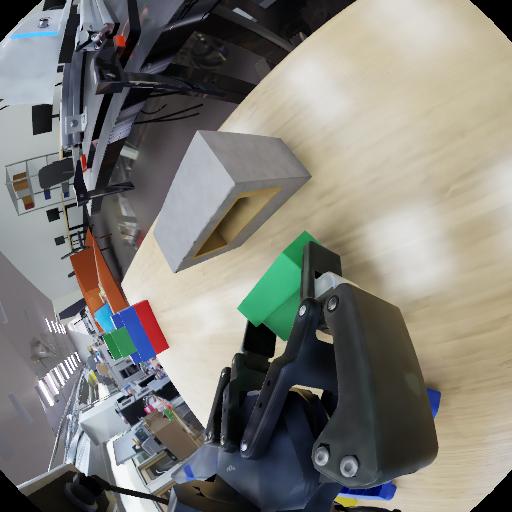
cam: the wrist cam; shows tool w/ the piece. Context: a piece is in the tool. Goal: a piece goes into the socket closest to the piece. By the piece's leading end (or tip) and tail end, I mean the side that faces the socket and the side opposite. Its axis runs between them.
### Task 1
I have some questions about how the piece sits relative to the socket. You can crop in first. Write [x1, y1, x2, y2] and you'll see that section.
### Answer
[120, 140, 320, 340]
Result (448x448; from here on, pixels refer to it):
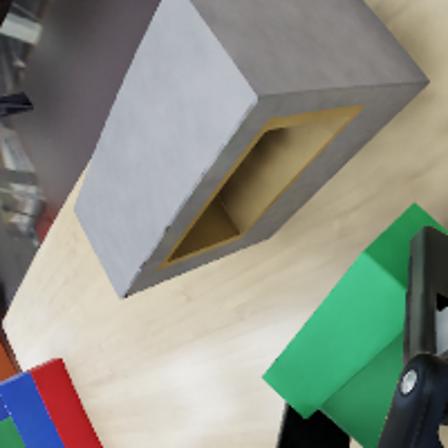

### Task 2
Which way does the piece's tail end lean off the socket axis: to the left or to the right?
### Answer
right

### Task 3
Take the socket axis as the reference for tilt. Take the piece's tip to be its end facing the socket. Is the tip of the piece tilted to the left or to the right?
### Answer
The tip is tilted to the left.

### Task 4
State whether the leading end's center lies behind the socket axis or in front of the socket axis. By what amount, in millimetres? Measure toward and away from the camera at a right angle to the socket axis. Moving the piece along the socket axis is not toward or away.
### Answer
behind, 2.1 mm

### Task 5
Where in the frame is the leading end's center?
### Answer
(332, 296)

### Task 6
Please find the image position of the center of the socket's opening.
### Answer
(250, 193)

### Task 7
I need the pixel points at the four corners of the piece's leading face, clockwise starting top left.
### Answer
(362, 251), (415, 200), (313, 324), (259, 378)

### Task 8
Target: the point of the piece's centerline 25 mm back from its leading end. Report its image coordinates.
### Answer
(398, 356)

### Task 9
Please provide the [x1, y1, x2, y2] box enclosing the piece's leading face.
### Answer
[259, 200, 415, 378]

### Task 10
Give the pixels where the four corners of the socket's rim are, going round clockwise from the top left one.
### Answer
(265, 130), (352, 115), (241, 233), (165, 263)

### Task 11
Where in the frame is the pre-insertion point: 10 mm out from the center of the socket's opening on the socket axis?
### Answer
(269, 222)

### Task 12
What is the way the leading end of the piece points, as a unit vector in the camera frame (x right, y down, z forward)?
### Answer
[-0.73, -0.66, 0.14]

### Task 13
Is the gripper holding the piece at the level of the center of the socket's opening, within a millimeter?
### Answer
no

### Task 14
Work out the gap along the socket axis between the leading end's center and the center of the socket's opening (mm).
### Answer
37.0 mm

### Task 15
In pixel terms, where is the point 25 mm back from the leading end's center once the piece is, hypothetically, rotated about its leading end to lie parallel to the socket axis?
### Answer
(380, 371)

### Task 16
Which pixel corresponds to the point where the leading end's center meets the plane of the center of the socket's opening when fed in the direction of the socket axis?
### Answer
(262, 188)

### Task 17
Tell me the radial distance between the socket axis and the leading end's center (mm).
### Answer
4.2 mm
